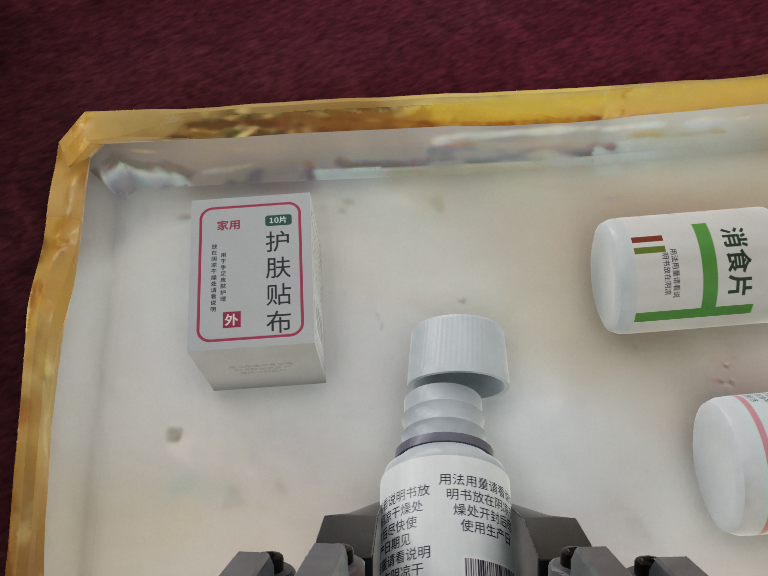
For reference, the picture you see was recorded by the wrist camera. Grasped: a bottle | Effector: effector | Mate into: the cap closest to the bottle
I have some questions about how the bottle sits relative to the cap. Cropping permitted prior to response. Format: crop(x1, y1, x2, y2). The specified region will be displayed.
crop(300, 286, 590, 576)
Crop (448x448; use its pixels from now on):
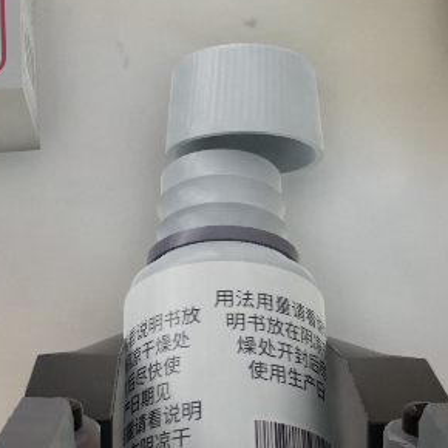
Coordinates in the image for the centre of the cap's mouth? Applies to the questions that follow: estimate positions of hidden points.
(244, 156)
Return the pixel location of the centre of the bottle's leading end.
(220, 180)
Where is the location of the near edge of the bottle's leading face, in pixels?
(219, 149)
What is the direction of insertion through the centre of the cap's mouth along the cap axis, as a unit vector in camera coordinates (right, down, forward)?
[0.02, -0.91, 0.41]
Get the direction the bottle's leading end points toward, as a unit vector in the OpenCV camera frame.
[0.02, -0.79, 0.62]
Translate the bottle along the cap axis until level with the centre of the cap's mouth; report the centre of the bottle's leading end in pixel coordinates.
(220, 156)
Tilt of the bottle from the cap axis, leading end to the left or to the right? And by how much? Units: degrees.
1° left
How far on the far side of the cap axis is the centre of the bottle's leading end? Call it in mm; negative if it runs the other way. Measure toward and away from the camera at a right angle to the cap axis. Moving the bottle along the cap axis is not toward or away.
0.0
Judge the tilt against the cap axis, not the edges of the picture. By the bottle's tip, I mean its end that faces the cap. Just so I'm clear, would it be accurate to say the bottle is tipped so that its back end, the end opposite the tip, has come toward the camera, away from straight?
Yes
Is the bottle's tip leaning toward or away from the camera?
It's leaning away from the camera.
